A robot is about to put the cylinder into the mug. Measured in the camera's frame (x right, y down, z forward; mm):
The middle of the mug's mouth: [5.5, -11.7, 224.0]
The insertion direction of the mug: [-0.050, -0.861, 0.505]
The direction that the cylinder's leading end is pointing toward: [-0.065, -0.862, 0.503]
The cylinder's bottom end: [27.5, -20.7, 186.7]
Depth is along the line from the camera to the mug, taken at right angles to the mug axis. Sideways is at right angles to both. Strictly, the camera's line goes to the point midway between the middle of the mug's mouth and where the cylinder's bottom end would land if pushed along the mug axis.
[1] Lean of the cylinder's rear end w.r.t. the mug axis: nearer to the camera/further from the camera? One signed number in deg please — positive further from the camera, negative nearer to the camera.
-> 0
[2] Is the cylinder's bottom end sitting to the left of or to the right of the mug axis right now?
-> right
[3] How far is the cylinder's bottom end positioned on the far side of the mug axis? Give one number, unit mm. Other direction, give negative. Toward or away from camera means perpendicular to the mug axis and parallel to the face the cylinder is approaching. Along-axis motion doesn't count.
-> -33.5
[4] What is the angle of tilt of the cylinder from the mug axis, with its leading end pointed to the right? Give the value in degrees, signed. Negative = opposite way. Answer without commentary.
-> -1
